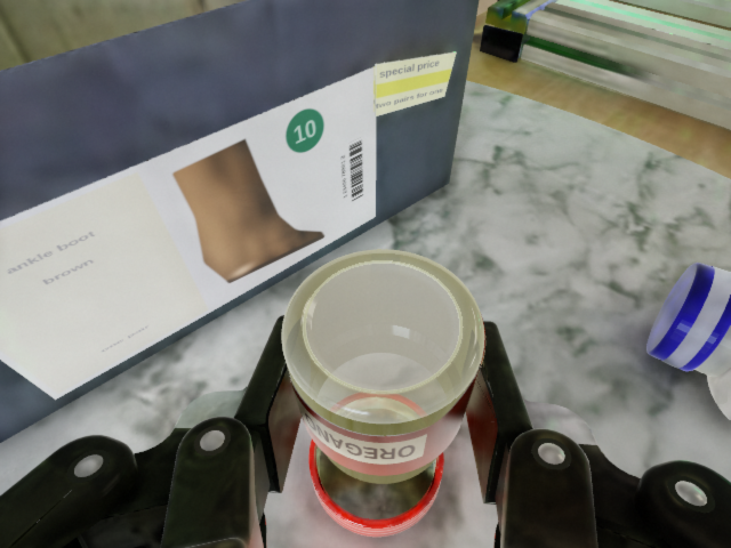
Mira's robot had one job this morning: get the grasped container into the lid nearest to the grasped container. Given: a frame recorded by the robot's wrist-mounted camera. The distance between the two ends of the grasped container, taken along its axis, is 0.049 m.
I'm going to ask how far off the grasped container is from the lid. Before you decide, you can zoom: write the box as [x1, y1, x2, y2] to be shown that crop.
[220, 248, 520, 548]
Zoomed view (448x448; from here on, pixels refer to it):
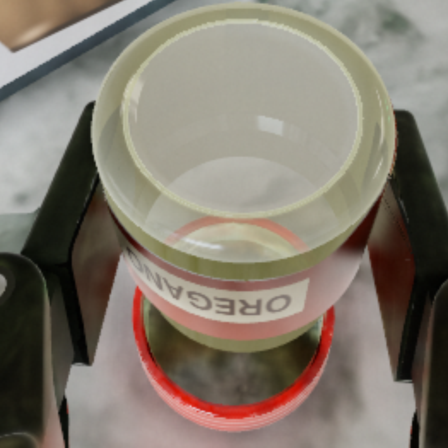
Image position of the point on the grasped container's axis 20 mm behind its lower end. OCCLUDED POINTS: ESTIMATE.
[241, 198]
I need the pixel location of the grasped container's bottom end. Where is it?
[241, 245]
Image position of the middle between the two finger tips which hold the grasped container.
[243, 143]
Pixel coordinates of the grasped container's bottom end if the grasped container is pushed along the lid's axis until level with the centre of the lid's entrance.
[241, 283]
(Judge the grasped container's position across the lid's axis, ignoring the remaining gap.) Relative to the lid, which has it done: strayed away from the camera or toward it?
away
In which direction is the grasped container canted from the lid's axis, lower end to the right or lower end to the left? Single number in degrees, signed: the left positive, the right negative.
0
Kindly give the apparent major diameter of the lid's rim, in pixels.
191
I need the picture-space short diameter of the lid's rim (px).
185
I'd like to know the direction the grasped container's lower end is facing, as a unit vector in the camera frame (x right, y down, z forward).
[0.03, 0.64, 0.76]
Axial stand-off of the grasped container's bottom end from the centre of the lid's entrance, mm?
21 mm
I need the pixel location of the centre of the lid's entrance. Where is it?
[233, 304]
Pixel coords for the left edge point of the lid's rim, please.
[139, 303]
